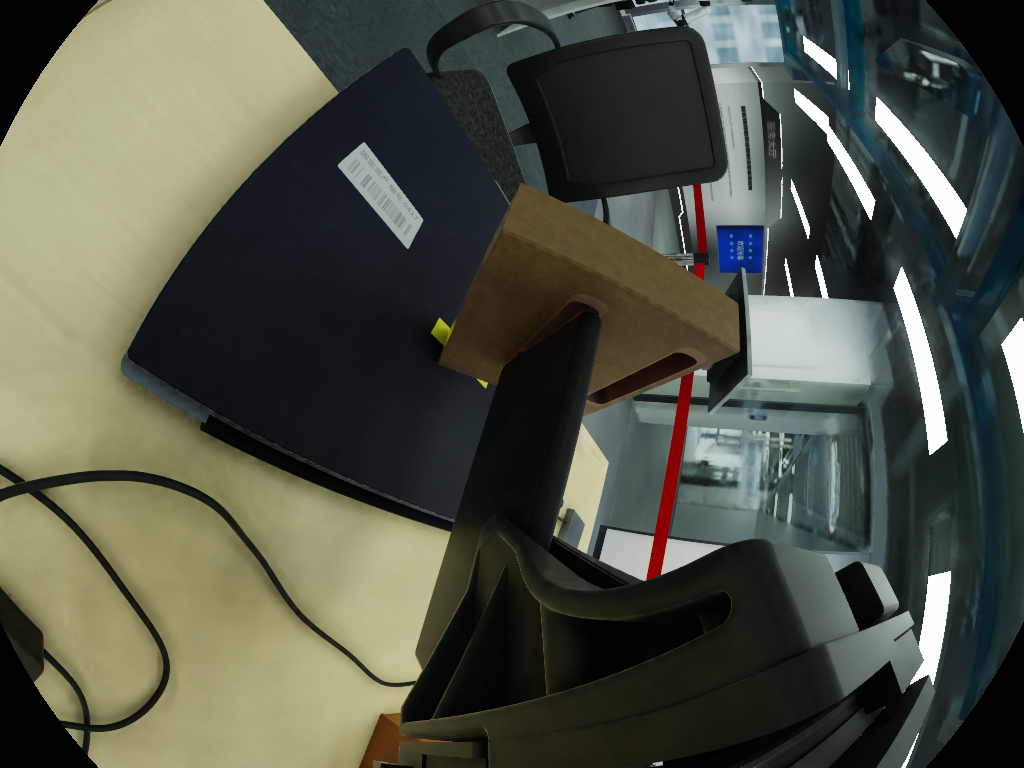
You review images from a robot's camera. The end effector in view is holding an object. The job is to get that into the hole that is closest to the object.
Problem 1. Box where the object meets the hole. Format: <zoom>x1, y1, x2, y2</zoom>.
<zoom>400, 230, 710, 540</zoom>
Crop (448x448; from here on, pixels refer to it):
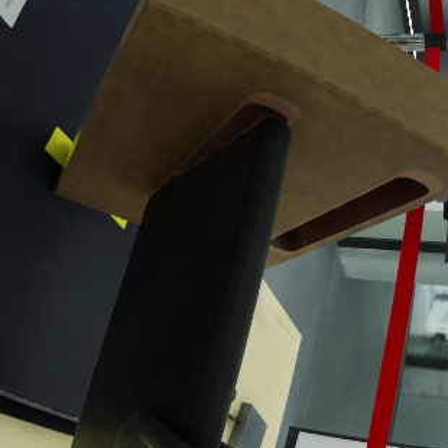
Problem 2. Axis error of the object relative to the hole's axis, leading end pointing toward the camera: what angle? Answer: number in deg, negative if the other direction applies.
-0.2
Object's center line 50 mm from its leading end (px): (167, 315)
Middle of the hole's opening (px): (208, 166)
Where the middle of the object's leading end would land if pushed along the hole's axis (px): (210, 162)
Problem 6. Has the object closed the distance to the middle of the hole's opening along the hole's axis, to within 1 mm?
Yes
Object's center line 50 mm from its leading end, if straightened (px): (170, 316)
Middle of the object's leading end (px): (210, 164)
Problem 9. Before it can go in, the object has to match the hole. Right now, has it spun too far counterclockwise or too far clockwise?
clockwise
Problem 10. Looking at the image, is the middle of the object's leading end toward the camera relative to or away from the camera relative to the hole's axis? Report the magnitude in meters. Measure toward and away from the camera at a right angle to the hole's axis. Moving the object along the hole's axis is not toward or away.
Toward, 0.0030 m
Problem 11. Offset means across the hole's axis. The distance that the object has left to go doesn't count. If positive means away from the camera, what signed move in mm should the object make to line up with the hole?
+3.0 mm
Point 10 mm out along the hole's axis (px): (201, 194)
